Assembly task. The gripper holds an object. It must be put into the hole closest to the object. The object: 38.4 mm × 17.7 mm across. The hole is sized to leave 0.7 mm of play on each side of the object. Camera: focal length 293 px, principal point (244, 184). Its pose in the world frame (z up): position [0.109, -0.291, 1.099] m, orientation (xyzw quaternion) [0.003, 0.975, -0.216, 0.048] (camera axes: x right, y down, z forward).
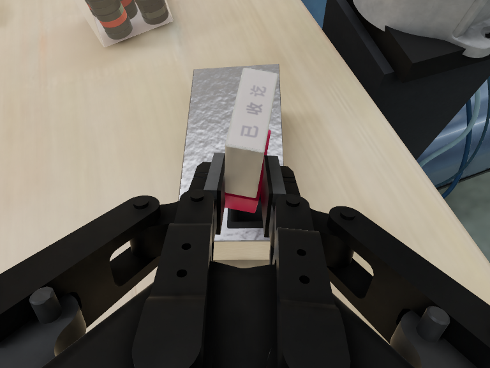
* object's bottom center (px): (245, 177)
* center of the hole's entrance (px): (247, 189)
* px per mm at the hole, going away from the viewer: 1.5
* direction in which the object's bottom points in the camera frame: [-0.04, 0.35, 0.94]
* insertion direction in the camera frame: [0.10, 0.42, 0.90]
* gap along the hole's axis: 16.7 mm
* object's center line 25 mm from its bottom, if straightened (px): (240, 154)
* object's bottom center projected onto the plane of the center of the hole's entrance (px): (247, 189)

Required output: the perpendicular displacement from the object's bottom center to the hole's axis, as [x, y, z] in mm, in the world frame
[0.3, 0.1, 0.0]

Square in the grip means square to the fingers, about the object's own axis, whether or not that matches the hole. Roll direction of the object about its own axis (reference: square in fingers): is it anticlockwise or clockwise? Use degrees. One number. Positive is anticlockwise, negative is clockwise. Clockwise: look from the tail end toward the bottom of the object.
-7.9

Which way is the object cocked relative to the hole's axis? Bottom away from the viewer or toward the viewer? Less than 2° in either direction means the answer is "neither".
away

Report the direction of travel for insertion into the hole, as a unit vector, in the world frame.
[0.00, 0.00, -1.00]

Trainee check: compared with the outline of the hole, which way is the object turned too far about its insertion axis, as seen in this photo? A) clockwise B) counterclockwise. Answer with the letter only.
A

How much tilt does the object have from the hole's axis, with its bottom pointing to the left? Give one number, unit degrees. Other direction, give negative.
6.8
